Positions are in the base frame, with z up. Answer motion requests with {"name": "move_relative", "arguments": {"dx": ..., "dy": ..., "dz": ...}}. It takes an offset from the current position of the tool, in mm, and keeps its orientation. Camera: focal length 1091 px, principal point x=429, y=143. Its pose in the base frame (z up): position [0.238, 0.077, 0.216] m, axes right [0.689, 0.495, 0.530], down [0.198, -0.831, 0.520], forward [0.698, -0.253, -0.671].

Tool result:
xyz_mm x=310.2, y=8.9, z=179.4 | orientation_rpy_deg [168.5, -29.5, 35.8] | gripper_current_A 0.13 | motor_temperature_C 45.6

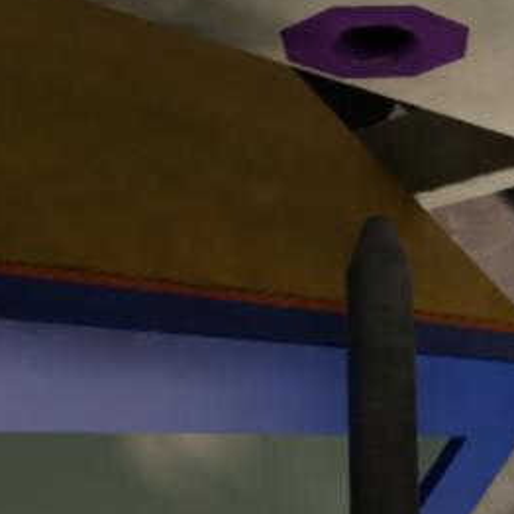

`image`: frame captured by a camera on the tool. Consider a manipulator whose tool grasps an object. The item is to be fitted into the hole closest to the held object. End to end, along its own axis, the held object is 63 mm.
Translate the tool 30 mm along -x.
{"name": "move_relative", "arguments": {"dx": -30.0, "dy": 0.0, "dz": 0.0}}
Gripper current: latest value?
0.13 A
